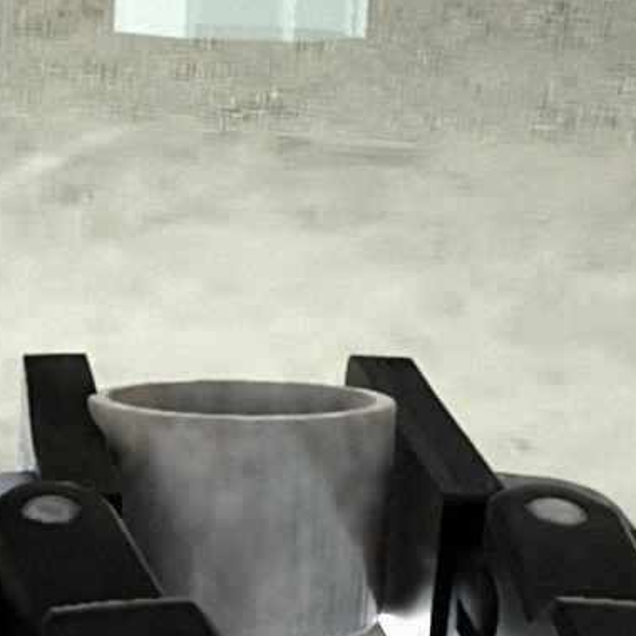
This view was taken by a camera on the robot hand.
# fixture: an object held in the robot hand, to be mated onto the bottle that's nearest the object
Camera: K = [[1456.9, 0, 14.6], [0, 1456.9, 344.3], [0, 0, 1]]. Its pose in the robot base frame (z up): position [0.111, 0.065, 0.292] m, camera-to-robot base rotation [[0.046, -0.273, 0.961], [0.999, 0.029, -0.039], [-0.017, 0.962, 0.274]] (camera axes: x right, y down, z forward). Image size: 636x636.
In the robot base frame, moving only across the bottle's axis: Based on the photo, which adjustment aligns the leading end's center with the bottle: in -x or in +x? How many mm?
8.0 mm +x
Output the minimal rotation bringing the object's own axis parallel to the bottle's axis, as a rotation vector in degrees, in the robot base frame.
[1, 10, 0]
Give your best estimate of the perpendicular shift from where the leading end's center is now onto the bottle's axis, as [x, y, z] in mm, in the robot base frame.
[8.0, -1.7, 0.0]
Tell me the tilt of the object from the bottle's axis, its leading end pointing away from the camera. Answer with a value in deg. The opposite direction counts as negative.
10
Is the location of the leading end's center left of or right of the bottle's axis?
Right
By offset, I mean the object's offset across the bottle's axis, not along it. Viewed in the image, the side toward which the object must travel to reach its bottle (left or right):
Left
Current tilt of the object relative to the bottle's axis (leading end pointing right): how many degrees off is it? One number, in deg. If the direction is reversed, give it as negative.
-2
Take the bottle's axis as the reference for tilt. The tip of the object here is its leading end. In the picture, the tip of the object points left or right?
left
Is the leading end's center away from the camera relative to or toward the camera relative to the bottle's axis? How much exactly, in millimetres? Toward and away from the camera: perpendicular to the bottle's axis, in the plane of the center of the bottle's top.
Hard to tell from this view: somewhere between 13.0 mm toward and 1.0 mm toward. I'd look again from closer, or from another side.
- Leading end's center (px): (240, 394)
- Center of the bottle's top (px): (237, 31)
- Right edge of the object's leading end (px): (396, 399)
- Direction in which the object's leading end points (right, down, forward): [0.01, -0.99, -0.11]
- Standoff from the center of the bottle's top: 37.0 mm
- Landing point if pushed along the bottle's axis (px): (262, 37)
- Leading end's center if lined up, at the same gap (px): (217, 372)
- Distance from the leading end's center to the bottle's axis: 8.2 mm
